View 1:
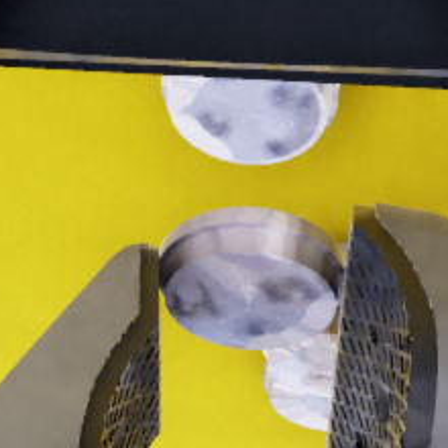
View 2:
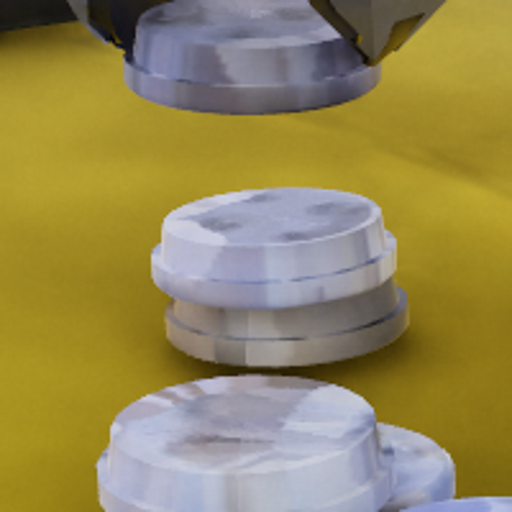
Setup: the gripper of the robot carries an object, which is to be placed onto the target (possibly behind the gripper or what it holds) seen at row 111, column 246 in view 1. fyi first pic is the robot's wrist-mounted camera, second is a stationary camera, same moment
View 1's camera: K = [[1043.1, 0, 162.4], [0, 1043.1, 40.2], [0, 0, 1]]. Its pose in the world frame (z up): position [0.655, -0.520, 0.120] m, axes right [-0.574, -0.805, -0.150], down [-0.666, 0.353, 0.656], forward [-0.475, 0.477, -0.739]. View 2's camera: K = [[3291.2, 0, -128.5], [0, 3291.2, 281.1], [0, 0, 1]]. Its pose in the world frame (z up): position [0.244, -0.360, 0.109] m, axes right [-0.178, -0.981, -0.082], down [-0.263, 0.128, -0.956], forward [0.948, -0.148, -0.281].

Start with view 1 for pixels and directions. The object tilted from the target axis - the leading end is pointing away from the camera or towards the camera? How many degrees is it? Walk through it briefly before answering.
If it were straight, the object would be seen about 53° from end-on
It's seen about 54° from end-on
Its tail end leans 54 - 53 = 1° away from the camera, so its leading end points towards the camera
So: towards, 1°

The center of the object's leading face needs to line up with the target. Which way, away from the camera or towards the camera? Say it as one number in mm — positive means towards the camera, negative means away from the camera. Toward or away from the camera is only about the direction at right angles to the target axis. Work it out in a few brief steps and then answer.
View 1: leading end at [251, 263], target at [246, 111]
View 2: leading end at [252, 81], target at [271, 215]
Let g be the gap along the axis, d the offset away from view 1's camera, and s the offset to the right in view 1
s ≈ 3.1 mm
In view 1 it looks 20.8 mm out along the axis: 0.71 g + 0.7 d - 0.01 s = 20.8
In view 2 it looks 13.6 mm out along the axis: 0.96 g - 0.25 d - 0.1 s = 13.6
Solving: g = 17.6 mm, d = 11.9 mm
So: 11.9

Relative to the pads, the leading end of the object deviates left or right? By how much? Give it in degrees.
0°

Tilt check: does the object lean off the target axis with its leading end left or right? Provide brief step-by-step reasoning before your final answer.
Leading end at [251, 263]
10 mm back along its center line: [248, 326]
If it were straight, that would be at [244, 325]
The difference has a component of 4.2 px right
At about 7.64 px/mm, that's 4.2 / 7.64 = 0.5 mm
Its tail end leans asin(0.5 / 10) = 3° that way, so its leading end points left
So: left

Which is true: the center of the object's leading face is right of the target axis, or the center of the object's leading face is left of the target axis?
right

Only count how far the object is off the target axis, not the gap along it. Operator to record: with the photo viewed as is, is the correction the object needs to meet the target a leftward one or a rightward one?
Leftward
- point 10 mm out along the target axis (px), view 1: [239, 162]
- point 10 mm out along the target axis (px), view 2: [267, 124]
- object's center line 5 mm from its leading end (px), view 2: [252, 33]
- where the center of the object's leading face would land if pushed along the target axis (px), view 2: [260, 248]
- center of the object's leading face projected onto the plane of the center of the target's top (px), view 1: [261, 168]
